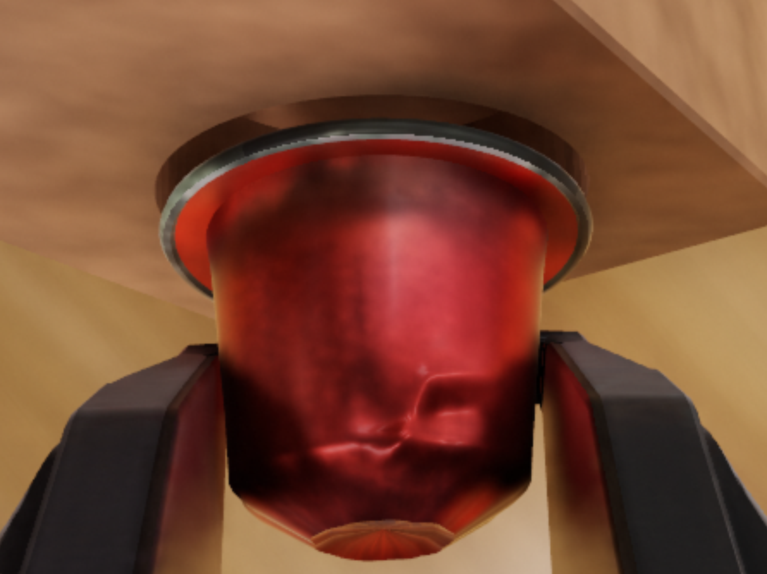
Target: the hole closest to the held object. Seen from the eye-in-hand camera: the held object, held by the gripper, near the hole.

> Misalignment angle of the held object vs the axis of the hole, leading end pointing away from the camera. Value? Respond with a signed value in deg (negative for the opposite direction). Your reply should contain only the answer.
6
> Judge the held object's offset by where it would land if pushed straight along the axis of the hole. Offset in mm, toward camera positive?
3.3 mm
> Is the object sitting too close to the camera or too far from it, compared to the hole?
Too close
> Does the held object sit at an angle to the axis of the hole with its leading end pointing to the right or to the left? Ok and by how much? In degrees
1 degree right
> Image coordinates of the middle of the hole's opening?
(374, 199)
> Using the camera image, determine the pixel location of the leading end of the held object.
(378, 231)
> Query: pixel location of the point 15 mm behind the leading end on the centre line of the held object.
(381, 391)
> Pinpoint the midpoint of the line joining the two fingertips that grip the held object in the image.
(383, 365)
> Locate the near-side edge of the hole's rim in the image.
(371, 94)
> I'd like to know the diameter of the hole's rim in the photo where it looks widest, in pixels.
435
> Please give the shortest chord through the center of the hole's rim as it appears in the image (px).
182
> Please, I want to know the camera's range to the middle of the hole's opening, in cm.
12.5 cm
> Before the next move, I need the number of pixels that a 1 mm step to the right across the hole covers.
11.1
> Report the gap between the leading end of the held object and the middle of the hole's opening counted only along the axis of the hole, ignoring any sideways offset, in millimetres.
4.6
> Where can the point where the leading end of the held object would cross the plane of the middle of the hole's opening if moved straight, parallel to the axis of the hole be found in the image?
(376, 183)
